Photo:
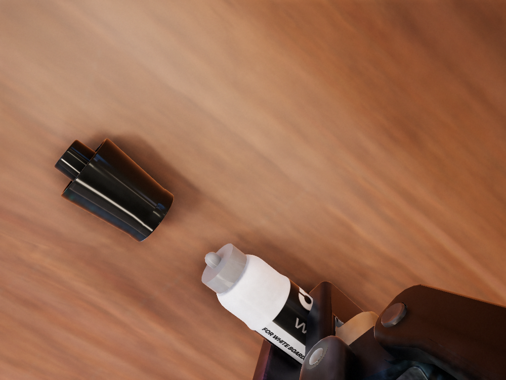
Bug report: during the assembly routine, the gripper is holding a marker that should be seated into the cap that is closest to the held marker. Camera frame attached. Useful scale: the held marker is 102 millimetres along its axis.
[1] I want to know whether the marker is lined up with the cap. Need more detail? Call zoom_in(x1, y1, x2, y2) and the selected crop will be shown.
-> zoom_in(80, 150, 310, 380)
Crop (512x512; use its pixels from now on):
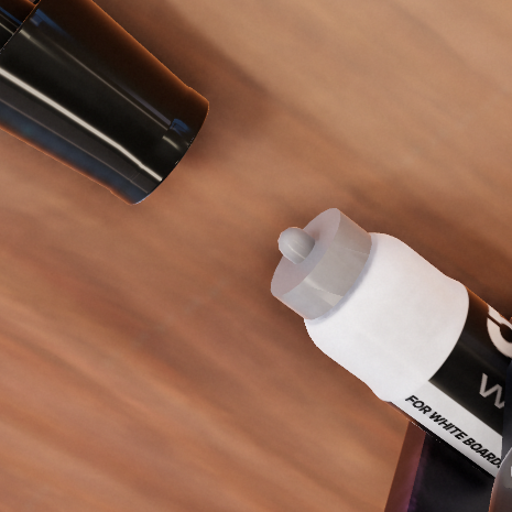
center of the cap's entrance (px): (169, 152)
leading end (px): (281, 233)
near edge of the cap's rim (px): (179, 160)
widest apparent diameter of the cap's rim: 118 px
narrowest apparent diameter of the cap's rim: 25 px
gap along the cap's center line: 15.4 mm
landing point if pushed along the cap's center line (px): (179, 159)
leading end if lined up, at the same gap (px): (267, 223)
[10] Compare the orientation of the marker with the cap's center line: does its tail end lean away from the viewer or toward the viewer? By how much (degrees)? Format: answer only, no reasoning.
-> toward, 3°
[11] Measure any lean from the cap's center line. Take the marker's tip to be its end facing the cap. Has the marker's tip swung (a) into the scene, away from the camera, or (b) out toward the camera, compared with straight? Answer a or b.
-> a
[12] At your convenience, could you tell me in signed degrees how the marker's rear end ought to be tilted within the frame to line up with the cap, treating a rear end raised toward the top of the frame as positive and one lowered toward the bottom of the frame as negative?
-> +2°
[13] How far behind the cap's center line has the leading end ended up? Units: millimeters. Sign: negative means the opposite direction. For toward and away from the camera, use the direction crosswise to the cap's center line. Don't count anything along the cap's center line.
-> -6.6
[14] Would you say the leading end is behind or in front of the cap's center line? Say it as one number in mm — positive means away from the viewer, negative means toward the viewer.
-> -6.6
